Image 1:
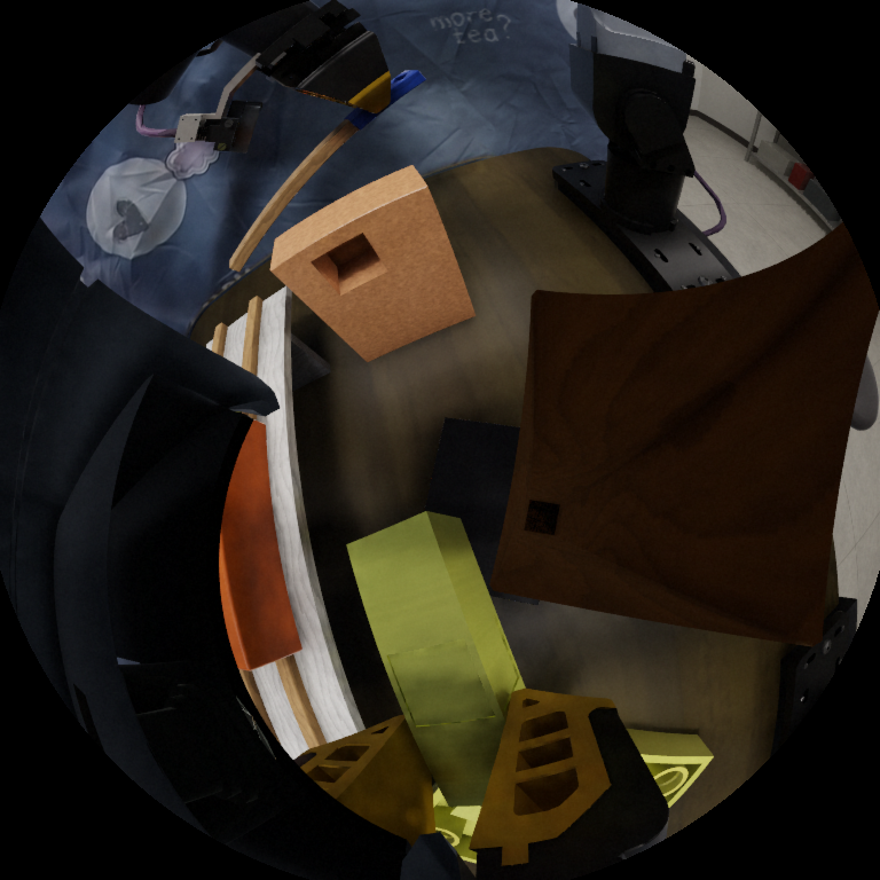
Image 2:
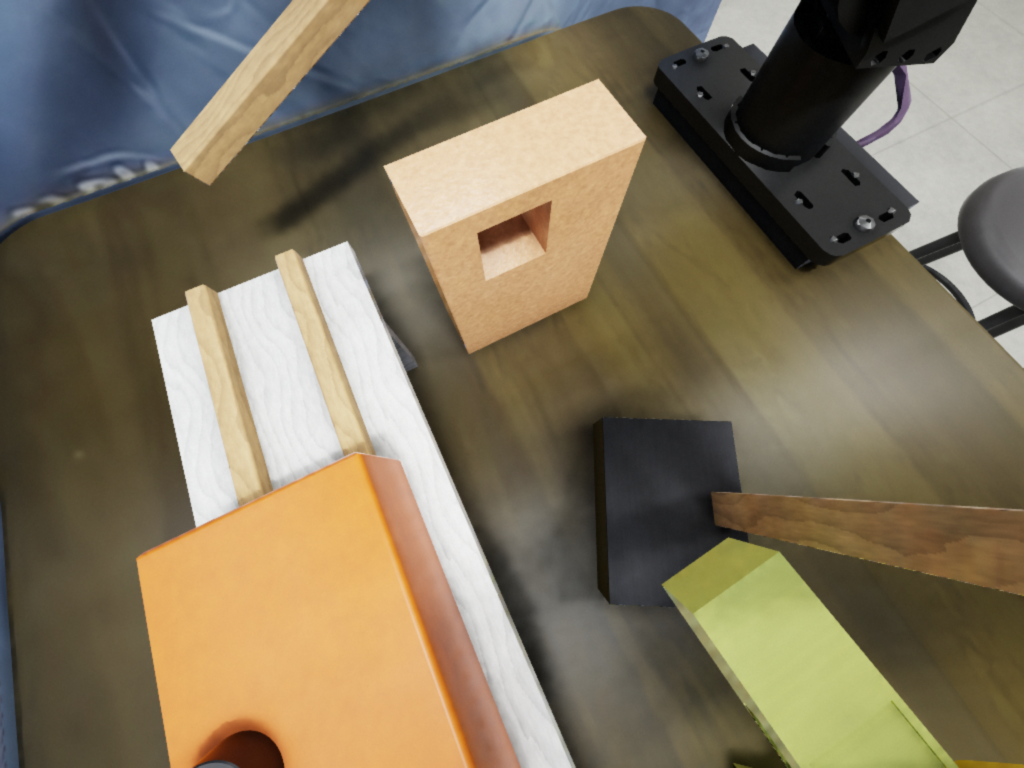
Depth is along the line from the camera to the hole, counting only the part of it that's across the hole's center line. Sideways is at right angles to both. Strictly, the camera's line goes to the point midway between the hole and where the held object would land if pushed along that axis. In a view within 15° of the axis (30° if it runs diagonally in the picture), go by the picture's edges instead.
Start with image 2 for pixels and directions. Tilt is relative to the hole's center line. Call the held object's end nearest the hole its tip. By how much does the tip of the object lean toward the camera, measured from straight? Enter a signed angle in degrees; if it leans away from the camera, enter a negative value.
-3°

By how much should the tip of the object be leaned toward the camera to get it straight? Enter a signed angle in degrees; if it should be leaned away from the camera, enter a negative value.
3°

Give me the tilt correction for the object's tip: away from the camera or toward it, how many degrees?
Toward the camera, 3°

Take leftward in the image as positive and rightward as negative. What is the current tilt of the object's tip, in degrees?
7°
